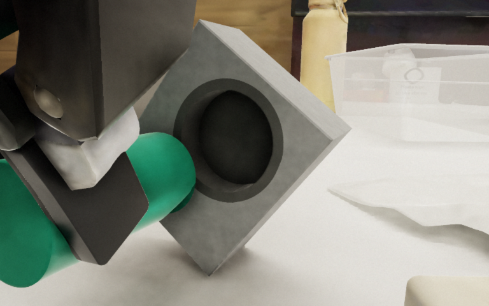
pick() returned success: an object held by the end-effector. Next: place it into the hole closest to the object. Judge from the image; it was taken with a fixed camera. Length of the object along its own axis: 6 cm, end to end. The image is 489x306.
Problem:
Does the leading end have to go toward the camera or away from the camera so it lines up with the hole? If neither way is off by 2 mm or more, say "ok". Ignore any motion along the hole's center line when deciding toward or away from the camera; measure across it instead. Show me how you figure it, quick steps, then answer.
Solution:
Leading end at (161, 173), hole at (224, 142)
Gap along the axis ≈ 5.5 mm
Pushed straight in, it lands at (170, 170)
Its miss has a component of 60.2 px away from the camera
Scale that way ≈ 2.25 px/mm
Offset = 60.2 / 2.25 = 26.8 mm
So: toward

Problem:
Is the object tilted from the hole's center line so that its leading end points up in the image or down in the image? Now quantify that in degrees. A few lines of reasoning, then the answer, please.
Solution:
Leading end at (161, 173)
50 mm back along its center line: (42, 212)
If it were straight, that would be at (41, 215)
The difference has a component of 2.5 px up in the image
At about 3.87 px/mm, that's 2.5 / 3.87 = 0.6 mm
Its back end leans asin(0.6 / 50) = 1° that way, so its leading end points down in the image
So: 1° down

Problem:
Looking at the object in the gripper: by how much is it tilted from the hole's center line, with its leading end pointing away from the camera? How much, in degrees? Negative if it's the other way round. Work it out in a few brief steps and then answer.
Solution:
If it were straight, the object would be seen about 40° from end-on
It's seen about 39° from end-on
Its back end leans 40 - 39 = 1° toward the camera, so its leading end points away from the camera
So: 1

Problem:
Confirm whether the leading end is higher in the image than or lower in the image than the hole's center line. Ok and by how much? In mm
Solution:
3.7 mm lower

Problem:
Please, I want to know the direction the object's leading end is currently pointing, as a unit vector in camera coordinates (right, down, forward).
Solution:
[0.42, -0.15, 0.89]

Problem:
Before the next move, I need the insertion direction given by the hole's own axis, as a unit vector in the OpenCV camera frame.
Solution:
[0.43, -0.17, 0.89]

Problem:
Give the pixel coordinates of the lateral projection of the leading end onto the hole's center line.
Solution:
(216, 144)

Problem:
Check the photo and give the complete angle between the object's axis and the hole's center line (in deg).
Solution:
1
